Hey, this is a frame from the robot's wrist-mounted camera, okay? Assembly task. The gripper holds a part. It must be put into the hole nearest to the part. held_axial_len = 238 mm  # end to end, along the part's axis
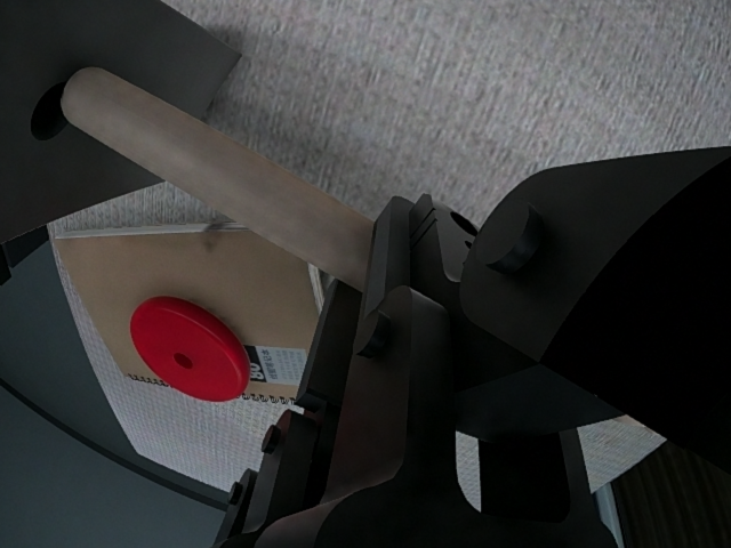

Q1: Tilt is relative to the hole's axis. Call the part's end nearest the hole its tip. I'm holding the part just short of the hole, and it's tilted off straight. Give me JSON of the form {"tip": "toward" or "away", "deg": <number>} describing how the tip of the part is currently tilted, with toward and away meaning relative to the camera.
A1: {"tip": "away", "deg": 2}

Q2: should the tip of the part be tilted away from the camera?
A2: no

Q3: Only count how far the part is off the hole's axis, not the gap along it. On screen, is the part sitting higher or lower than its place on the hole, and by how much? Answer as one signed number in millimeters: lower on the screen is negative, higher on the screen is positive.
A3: +7 mm

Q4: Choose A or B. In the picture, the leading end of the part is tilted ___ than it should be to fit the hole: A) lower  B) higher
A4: A
